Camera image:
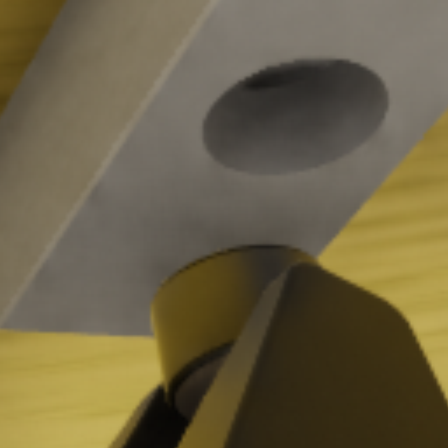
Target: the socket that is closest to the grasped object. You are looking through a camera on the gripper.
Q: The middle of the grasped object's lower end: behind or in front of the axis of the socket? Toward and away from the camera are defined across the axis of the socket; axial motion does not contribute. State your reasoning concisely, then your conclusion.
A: Leading end at [237, 290], socket at [296, 119]
Gap along the axis ≈ 8.1 mm
Pushed straight in, it lands at [219, 208]
Its miss has a component of 68.0 px away from the viewer
Scale that way ≈ 6.68 px/mm
Offset = 68.0 / 6.68 = 10.2 mm
=> Behind
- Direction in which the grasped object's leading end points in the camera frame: [-0.24, -0.76, 0.61]
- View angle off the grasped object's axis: 61°
